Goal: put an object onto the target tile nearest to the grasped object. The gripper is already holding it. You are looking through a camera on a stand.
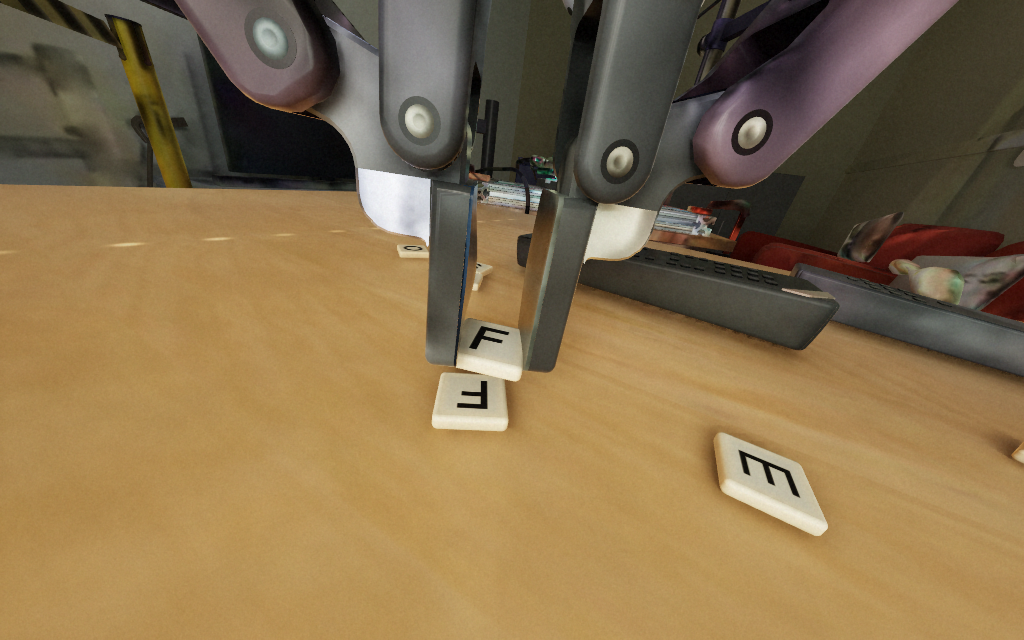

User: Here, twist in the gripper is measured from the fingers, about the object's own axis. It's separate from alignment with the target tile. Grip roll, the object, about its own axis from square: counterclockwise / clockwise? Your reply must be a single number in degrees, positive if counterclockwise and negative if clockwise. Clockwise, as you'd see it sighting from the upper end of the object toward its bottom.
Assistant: -12
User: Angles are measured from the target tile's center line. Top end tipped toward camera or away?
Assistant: toward
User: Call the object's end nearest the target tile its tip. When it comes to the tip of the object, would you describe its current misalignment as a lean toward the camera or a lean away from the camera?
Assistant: Away
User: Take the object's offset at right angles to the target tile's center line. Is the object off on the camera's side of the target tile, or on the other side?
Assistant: the other side
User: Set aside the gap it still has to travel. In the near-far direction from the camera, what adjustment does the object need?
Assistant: Move it nearer the camera.
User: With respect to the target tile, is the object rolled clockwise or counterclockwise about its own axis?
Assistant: Clockwise
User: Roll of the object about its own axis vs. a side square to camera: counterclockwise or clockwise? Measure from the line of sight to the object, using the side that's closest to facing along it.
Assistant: Clockwise
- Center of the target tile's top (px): [472, 393]
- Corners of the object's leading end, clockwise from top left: [465, 328], [529, 342], [519, 384], [440, 365]
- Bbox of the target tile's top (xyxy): [430, 369, 509, 421]
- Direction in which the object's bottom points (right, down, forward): [-0.15, 0.87, 0.47]
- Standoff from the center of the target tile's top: 12.1 mm
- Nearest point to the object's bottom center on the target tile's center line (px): [476, 355]
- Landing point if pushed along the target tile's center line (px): [484, 390]
